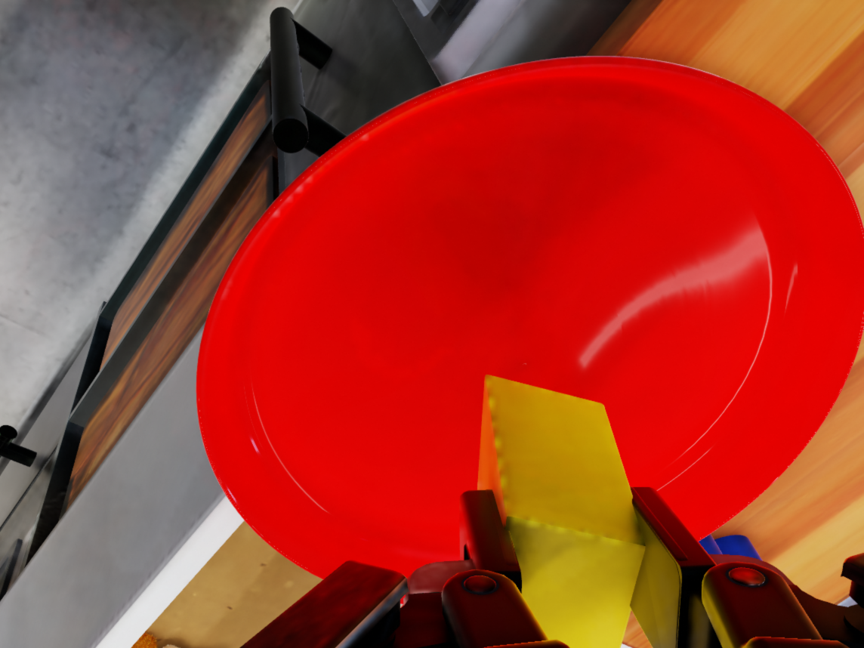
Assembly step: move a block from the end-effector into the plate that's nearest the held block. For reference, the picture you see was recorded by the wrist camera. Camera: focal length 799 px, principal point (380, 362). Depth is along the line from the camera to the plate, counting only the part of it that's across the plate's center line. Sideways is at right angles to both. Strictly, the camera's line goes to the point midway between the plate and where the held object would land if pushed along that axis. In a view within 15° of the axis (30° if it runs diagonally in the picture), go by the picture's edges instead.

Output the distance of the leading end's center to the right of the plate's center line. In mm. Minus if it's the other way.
-4.8
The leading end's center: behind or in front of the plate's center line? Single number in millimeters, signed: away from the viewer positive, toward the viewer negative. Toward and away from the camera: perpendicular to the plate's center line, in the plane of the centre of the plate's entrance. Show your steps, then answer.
Leading end at (537, 451), plate at (536, 400)
Gap along the axis ≈ 30.9 mm
Pushed straight in, it lands at (505, 372)
Its miss has a component of 38.3 px toward the viewer
Scale that way ≈ 2.79 px/mm
Offset = 38.3 / 2.79 = 13.7 mm
Answer: -13.7
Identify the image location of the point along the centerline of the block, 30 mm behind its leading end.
(558, 555)
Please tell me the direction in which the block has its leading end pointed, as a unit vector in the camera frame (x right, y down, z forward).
[0.01, -0.62, 0.78]
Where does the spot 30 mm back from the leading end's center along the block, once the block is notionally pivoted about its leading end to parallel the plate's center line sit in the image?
(577, 550)
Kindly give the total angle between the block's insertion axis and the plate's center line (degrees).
7°
